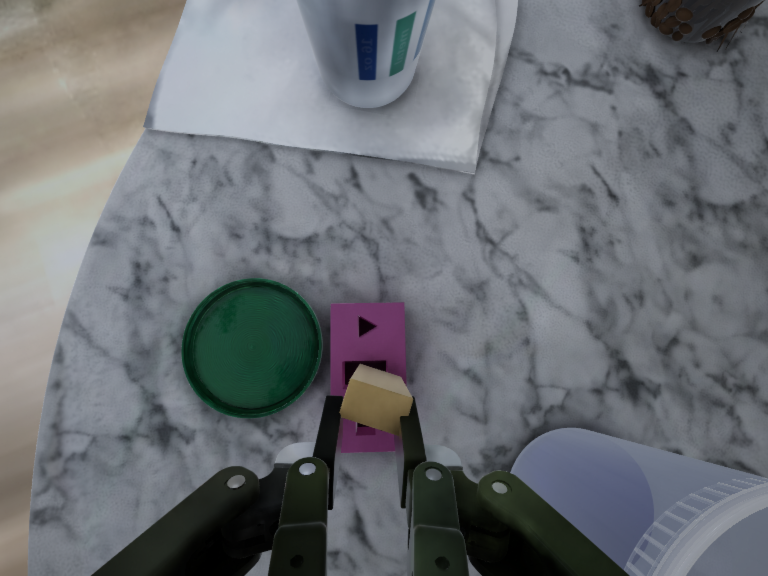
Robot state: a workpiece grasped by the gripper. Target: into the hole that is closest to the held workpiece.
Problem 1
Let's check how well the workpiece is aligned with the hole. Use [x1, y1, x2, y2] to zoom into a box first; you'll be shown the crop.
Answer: [300, 340, 420, 460]
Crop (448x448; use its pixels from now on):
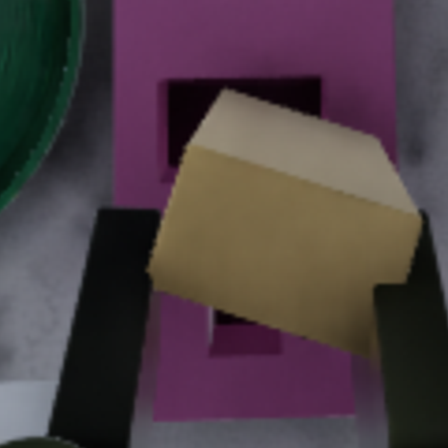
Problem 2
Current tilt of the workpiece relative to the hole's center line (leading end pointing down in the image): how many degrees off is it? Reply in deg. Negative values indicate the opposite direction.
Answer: 0
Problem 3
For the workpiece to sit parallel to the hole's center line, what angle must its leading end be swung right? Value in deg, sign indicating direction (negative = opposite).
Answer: -1
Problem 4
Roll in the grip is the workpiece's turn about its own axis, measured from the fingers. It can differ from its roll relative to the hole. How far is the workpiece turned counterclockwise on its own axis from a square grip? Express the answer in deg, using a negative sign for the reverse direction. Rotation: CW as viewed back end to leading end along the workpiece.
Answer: -15
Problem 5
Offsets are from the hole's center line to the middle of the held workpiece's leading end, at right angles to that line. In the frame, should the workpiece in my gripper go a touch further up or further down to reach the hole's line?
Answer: up
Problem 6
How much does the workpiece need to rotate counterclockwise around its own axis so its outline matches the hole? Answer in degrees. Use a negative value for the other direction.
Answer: +19
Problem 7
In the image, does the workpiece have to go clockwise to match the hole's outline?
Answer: No.
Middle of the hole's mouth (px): x=242, y=129
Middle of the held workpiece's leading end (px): x=286, y=159
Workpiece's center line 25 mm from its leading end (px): x=285, y=182
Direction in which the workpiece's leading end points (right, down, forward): [-0.02, 0.13, 0.99]
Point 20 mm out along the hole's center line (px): x=239, y=143
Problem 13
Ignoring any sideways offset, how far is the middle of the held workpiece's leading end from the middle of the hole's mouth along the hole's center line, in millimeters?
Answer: Unclear when looking along the axis: probably 0 to 22 mm. A look from the side would help.
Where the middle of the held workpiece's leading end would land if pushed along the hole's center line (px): x=286, y=157
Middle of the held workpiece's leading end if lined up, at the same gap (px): x=242, y=131
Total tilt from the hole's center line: 1°
